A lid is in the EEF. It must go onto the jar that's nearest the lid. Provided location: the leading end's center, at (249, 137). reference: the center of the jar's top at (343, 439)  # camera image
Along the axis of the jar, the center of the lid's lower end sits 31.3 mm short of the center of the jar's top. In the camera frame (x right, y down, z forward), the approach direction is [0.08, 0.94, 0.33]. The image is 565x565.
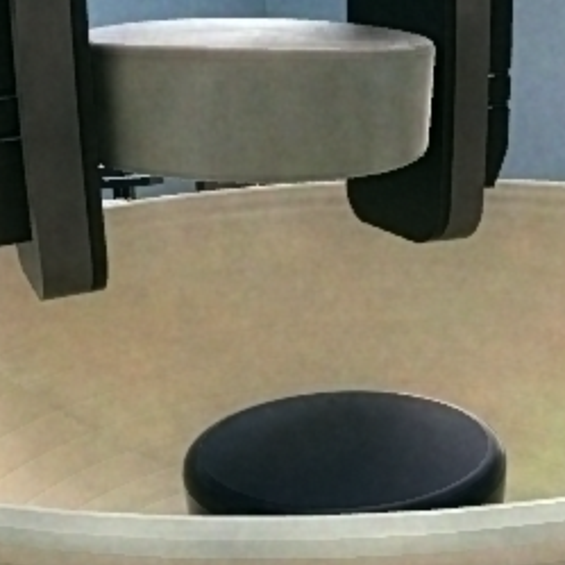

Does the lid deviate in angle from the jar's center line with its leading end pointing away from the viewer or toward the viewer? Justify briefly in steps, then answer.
If it were straight, the lid would be seen about 89° from end-on
It's seen about 78° from end-on
Its back end leans 89 - 78 = 11° toward the viewer, so its leading end points away from the viewer
Answer: Away

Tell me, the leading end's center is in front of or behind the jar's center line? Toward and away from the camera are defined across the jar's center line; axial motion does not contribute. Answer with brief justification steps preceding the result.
Leading end at (249, 137), jar at (343, 439)
Gap along the axis ≈ 31.3 mm
Pushed straight on, it lands at (268, 397)
Its miss has a component of 46.5 px away from the viewer
Scale that way ≈ 3.21 px/mm
Offset = 46.5 / 3.21 = 14.5 mm
Answer: Behind

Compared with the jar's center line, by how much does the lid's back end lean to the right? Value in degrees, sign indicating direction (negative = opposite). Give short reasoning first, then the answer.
Leading end at (249, 137)
10 mm back along its center line: (250, 51)
If it were straight, that would be at (242, 51)
The difference has a component of 8.5 px to the right
At about 9.0 px/mm, that's 8.5 / 9.0 = 0.9 mm
Its back end leans asin(0.9 / 10) = 5° that way, so its leading end points to the left
Answer: 5

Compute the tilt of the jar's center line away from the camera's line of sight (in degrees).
67
